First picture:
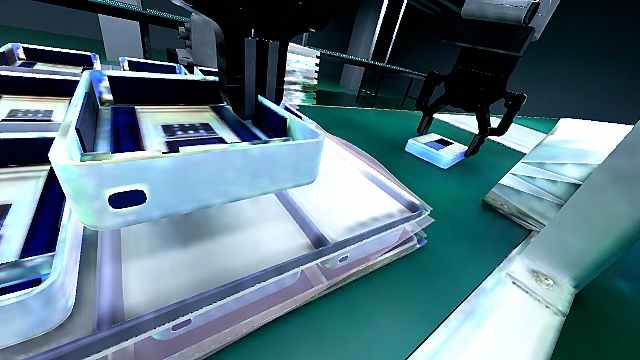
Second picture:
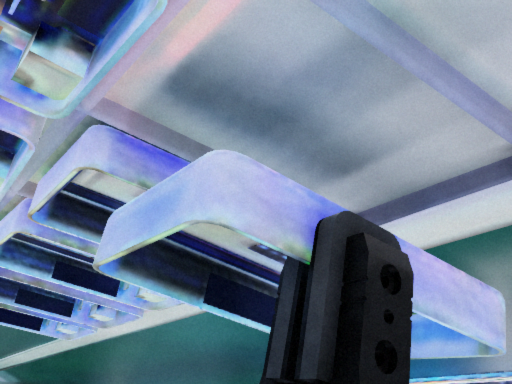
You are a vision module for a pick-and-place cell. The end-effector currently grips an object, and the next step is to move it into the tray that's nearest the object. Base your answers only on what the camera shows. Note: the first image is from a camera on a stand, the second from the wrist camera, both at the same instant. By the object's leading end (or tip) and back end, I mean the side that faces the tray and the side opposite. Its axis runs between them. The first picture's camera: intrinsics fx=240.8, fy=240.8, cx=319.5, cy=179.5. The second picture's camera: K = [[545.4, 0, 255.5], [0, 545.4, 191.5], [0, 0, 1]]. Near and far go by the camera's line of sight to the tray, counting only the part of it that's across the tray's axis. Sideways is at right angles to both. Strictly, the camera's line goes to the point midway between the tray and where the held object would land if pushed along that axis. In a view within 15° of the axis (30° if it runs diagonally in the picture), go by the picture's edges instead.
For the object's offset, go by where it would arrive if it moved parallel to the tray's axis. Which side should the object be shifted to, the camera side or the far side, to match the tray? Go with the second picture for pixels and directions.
The camera side, 10.3 mm.
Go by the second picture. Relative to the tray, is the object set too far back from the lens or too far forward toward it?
Too far back from the lens, 10.3 mm.
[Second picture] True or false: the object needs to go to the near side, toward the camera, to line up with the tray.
True
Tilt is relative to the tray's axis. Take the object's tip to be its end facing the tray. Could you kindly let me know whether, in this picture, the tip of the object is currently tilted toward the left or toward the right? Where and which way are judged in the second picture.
The tip is tilted toward the right.
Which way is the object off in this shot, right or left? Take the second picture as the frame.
It's off to the right.
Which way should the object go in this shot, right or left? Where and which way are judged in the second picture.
It should go left.
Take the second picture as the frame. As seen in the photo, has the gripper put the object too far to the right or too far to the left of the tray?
It has put it too far to the right.
